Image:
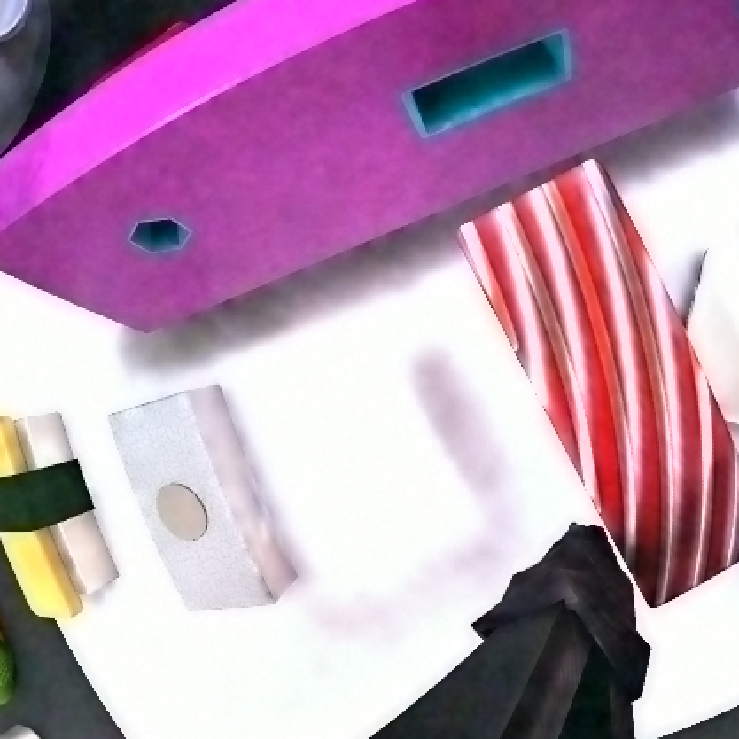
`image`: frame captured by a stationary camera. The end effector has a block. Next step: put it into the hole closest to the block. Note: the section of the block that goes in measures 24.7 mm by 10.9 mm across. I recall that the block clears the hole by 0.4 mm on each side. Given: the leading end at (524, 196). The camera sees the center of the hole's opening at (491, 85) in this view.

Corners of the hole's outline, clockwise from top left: (407, 93), (561, 32), (565, 79), (428, 135)
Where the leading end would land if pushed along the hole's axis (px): (486, 117)
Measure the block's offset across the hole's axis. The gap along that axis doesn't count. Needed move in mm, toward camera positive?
7.4 mm
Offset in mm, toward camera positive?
-7.4 mm
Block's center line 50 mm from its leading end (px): (656, 462)
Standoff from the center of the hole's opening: 1.67 cm
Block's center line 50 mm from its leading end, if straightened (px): (659, 505)
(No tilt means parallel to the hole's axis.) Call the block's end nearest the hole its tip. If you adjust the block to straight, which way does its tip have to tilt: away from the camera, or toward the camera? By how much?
Away from the camera, 23 degrees
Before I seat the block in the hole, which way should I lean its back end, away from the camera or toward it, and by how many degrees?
Toward the camera, by 23 degrees.
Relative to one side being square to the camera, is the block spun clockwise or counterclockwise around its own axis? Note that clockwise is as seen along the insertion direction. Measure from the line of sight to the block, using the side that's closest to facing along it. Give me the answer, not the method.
Clockwise
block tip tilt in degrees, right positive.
-2
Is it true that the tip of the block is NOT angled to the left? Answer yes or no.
no
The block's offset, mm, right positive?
-3.1 mm
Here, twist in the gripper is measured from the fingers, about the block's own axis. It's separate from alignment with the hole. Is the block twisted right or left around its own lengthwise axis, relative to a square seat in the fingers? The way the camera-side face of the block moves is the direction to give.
Right
